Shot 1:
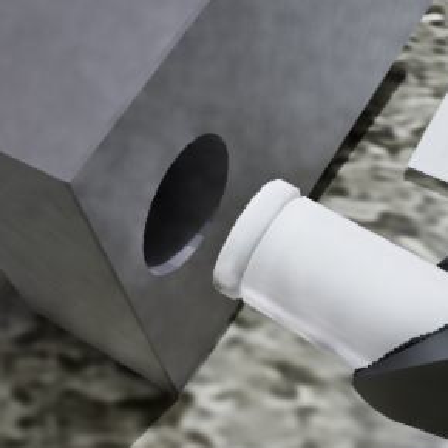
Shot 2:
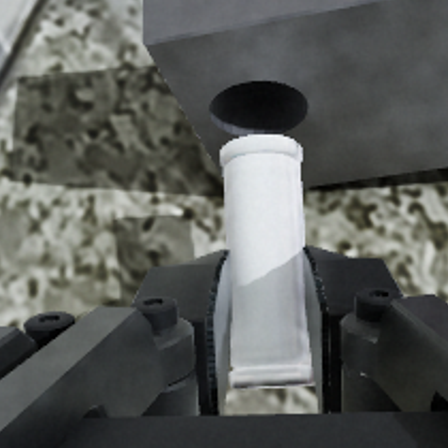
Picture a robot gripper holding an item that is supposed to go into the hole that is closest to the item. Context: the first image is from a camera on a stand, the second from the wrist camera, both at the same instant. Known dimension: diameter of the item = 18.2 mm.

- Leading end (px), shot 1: [245, 232]
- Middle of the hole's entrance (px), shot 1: [187, 205]
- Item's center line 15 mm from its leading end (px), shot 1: [341, 287]
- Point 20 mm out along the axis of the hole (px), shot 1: [310, 259]
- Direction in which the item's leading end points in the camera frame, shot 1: [-0.77, -0.47, 0.44]
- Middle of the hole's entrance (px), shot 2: [258, 110]
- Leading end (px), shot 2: [260, 148]
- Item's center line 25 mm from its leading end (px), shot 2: [266, 256]
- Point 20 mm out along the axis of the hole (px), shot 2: [262, 187]
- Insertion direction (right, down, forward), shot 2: [-0.05, -0.92, 0.39]
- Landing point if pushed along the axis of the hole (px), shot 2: [258, 111]
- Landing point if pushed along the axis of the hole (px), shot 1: [187, 207]
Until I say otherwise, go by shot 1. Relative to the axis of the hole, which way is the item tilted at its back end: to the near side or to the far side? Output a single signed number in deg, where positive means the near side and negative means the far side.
-8
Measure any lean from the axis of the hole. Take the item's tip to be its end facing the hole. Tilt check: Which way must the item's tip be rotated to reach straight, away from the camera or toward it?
The tip must be rotated 8° away from the camera.
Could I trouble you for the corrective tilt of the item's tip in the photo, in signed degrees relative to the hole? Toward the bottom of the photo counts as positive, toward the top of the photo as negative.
+6°
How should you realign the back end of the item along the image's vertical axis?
Tilt it up
